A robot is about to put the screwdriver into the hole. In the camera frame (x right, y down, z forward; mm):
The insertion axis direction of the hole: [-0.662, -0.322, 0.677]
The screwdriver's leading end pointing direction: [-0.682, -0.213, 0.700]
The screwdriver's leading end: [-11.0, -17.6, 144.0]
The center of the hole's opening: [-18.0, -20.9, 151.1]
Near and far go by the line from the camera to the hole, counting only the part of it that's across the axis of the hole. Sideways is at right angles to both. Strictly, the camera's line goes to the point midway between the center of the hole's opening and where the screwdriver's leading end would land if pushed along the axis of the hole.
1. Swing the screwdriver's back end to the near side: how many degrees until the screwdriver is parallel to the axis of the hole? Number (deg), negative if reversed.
-1
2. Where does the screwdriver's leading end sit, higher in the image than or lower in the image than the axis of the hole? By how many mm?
0.0 mm
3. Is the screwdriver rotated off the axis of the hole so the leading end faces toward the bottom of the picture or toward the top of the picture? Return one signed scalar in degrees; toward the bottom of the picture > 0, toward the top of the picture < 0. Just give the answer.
+6
